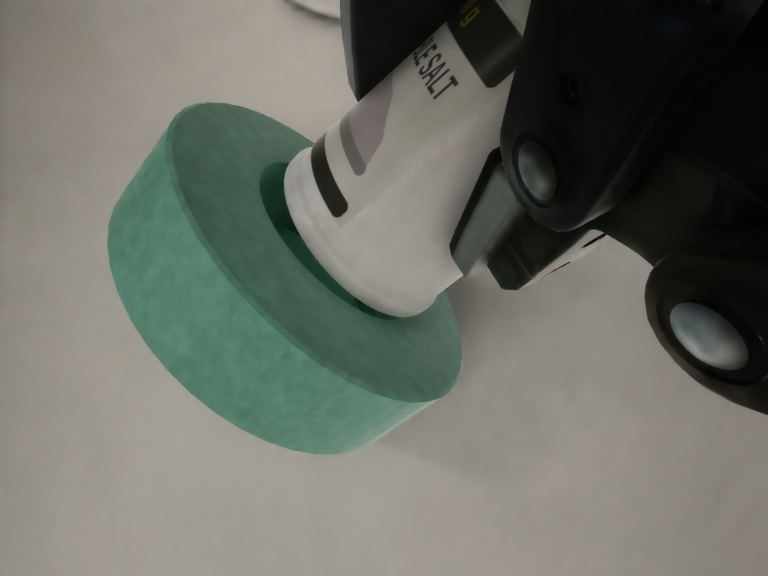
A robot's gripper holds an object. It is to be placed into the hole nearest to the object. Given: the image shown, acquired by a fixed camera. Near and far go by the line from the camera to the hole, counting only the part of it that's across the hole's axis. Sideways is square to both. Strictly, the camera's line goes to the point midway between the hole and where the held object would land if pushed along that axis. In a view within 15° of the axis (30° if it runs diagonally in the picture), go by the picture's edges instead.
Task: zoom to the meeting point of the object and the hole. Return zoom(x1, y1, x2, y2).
zoom(130, 90, 470, 430)
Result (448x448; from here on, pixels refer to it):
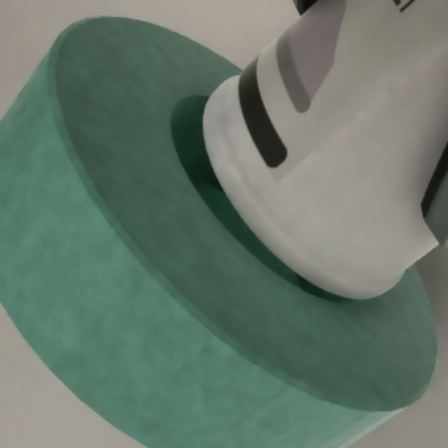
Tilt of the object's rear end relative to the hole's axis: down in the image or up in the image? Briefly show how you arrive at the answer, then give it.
Leading end at [304, 191]
20 mm back along its center line: [392, 120]
If it were straight, that would be at [389, 111]
The difference has a component of 8.2 px down in the image
At about 6.33 px/mm, that's 8.2 / 6.33 = 1.3 mm
Its rear end leans asin(1.3 / 20) = 4° that way, so its leading end points up in the image
So: Down
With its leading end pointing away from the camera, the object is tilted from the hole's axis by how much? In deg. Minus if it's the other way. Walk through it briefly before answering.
If it were straight, the object would be seen about 68° from end-on
It's seen about 63° from end-on
Its rear end leans 68 - 63 = 5° towards the camera, so its leading end points away from the camera
So: 5
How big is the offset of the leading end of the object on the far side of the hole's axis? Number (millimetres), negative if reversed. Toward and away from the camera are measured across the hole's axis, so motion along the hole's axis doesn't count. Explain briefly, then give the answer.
Leading end at [304, 191], hole at [283, 195]
Gap along the axis ≈ 2.4 mm
Pushed straight in, it lands at [295, 200]
Its miss has a component of 5.5 px away from the camera
Scale that way ≈ 2.25 px/mm
Offset = 5.5 / 2.25 = 2.4 mm
So: 2.4
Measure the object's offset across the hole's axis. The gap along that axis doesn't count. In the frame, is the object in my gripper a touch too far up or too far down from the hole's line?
down
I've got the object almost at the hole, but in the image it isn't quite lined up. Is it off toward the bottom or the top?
bottom
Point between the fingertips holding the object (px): [428, 94]
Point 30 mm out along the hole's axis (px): [415, 68]
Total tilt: 7°
